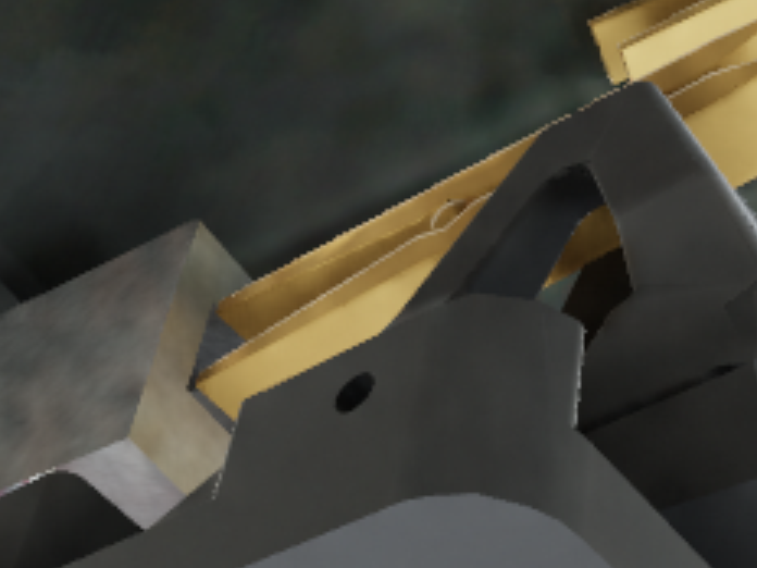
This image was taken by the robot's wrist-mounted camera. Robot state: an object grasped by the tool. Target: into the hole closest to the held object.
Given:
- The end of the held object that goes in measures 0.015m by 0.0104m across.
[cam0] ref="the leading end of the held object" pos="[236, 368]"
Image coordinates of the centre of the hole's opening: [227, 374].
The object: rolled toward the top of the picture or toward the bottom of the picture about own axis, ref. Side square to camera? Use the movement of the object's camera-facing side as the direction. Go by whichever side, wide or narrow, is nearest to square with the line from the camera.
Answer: down
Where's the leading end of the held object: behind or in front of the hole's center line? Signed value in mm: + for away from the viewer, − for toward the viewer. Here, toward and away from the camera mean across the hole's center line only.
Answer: -0.6
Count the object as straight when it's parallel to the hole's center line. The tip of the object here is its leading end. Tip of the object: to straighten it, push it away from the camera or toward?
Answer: Toward
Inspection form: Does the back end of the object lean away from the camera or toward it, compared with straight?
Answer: The back end leans 3° toward the camera.
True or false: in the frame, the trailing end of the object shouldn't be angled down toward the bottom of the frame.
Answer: False
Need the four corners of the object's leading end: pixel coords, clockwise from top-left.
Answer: [219, 300], [273, 351], [253, 437], [195, 386]
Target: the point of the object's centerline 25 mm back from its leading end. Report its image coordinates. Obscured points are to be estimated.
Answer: [391, 287]
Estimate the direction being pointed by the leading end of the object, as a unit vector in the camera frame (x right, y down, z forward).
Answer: [-0.80, 0.43, 0.42]
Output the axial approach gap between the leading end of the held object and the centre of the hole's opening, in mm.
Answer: 1.8
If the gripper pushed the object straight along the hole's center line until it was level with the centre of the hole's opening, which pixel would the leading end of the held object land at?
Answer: [224, 373]
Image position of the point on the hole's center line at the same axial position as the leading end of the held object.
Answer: [239, 369]
